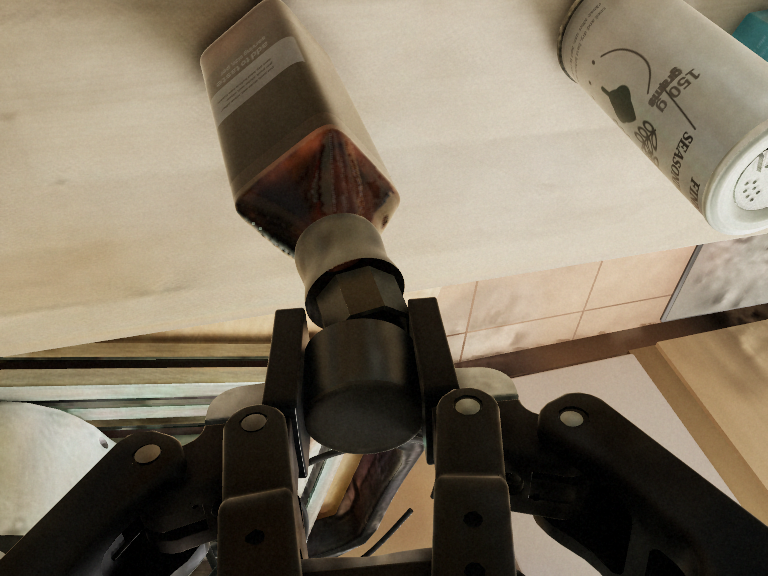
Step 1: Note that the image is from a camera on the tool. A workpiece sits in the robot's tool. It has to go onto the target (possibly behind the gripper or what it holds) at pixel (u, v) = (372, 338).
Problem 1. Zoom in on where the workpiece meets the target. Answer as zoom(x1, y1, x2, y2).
zoom(210, 240, 420, 450)
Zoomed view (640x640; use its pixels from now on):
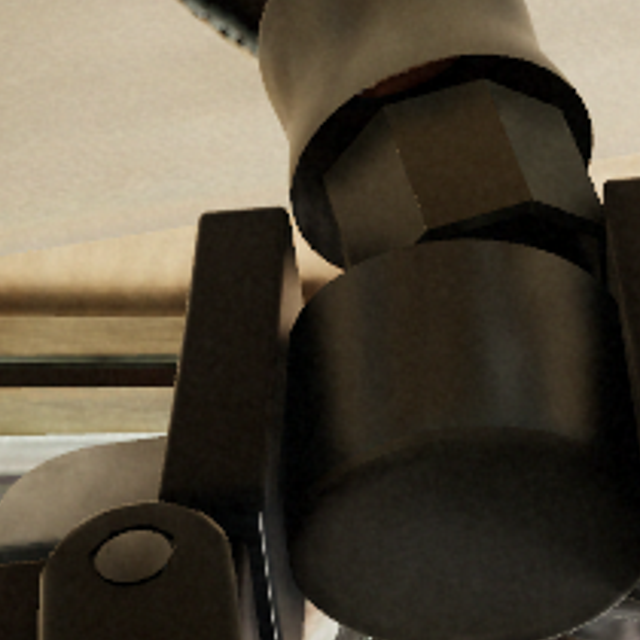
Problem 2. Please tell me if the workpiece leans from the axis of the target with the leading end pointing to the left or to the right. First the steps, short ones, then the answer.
Leading end at (459, 356)
10 mm back along its center line: (465, 461)
If it were straight, that would be at (494, 458)
The difference has a component of 28.4 px to the left
At about 13.56 px/mm, that's 28.4 / 13.56 = 2.1 mm
Its back end leans asin(2.1 / 10) = 12° that way, so its leading end points to the right
Answer: Right
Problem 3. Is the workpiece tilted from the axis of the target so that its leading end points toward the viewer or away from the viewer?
Away
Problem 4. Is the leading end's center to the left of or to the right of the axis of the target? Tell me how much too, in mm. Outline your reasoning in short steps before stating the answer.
Leading end at (459, 356), target at (493, 299)
Gap along the axis ≈ 6.4 mm
Pushed straight on, it lands at (438, 296)
Its miss has a component of 51.1 px to the left
Scale that way ≈ 12.58 px/mm
Offset = 51.1 / 12.58 = 4.1 mm
Answer: 4.1 mm left
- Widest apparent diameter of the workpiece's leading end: 346 px
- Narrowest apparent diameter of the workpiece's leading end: 223 px
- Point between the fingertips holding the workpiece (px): (460, 293)
